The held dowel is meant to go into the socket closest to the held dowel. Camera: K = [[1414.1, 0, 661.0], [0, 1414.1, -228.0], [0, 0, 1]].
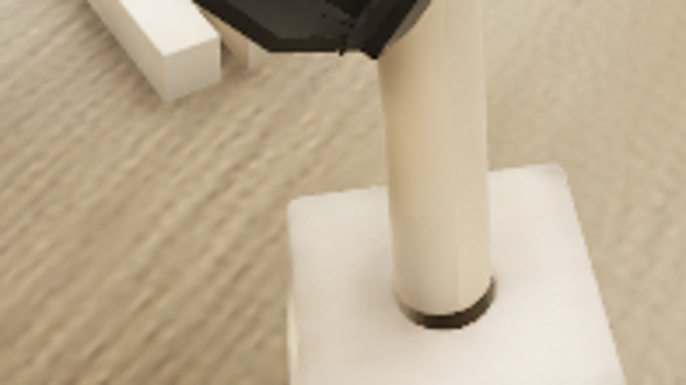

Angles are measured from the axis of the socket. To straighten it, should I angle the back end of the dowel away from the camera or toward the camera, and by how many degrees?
Toward the camera, 2 degrees
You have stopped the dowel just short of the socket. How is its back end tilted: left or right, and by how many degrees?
Left, 5°
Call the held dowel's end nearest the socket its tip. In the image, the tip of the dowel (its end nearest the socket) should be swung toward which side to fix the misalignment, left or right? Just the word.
left
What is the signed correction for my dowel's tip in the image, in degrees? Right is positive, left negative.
-5°
